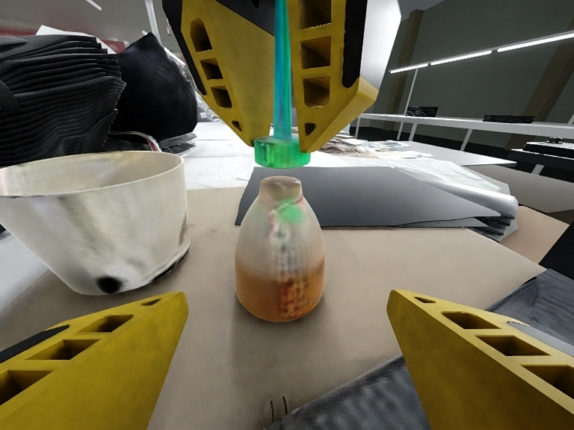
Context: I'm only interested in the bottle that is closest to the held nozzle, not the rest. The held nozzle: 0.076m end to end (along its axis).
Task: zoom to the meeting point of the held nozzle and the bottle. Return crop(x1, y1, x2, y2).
crop(130, 0, 450, 320)
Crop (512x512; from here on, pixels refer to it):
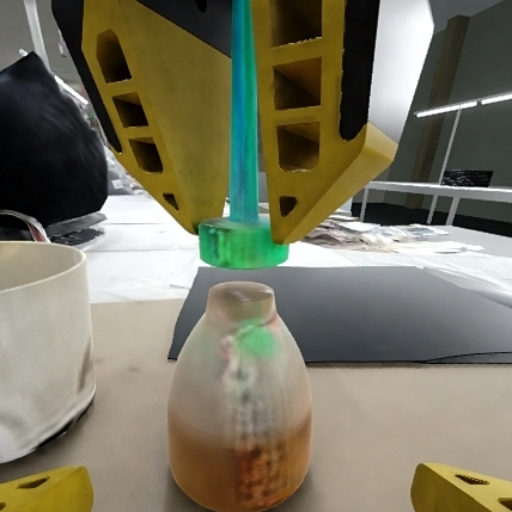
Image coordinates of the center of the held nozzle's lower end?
(244, 257)
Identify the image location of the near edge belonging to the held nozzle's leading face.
(244, 270)
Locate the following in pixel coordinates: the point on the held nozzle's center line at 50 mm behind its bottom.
(242, 82)
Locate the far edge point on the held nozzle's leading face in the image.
(244, 247)
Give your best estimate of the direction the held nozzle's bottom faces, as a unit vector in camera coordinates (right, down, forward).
[0.00, 0.87, 0.49]
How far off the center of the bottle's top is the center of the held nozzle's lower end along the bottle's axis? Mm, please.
12.0 mm
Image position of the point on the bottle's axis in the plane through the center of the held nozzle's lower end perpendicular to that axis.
(241, 258)
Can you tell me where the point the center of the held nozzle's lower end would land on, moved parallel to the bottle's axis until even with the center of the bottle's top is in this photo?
(243, 289)
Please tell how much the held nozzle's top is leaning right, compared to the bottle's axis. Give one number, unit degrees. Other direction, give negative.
-1
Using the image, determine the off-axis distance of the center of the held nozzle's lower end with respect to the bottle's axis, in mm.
1.6 mm
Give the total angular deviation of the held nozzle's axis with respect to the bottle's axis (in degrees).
2°
